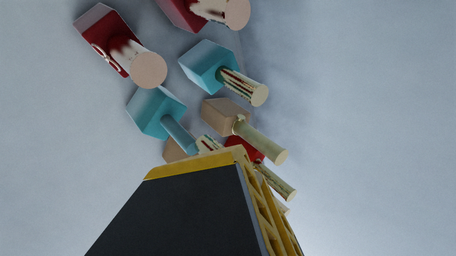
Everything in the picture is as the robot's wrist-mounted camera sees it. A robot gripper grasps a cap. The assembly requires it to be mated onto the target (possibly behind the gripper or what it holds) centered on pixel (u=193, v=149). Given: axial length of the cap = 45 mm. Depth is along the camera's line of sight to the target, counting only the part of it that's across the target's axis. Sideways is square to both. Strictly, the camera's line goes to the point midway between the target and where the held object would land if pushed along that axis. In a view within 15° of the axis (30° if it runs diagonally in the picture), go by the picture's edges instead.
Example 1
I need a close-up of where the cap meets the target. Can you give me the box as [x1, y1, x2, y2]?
[170, 90, 270, 190]
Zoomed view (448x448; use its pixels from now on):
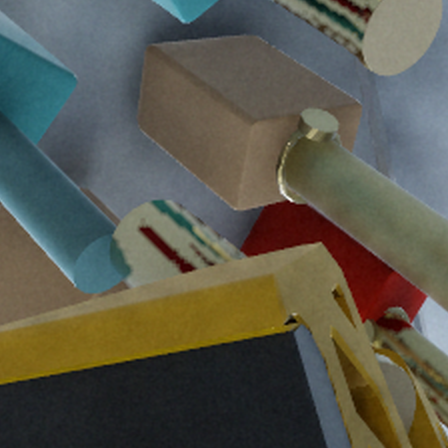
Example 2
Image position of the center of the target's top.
[104, 264]
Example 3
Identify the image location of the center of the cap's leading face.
[153, 243]
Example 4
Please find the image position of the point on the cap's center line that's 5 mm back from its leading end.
[170, 259]
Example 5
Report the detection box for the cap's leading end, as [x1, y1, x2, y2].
[109, 199, 195, 286]
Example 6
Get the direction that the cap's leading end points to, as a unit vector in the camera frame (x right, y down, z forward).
[-0.52, -0.34, 0.78]
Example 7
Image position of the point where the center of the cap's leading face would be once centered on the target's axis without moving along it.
[113, 272]
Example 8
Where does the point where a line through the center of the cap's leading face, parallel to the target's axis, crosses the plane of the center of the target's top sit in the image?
[144, 235]
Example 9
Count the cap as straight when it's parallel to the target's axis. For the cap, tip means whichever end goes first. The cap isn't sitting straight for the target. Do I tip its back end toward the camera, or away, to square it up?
Away
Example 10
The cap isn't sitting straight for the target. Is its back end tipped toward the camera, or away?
Toward
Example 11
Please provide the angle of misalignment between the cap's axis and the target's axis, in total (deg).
12.1
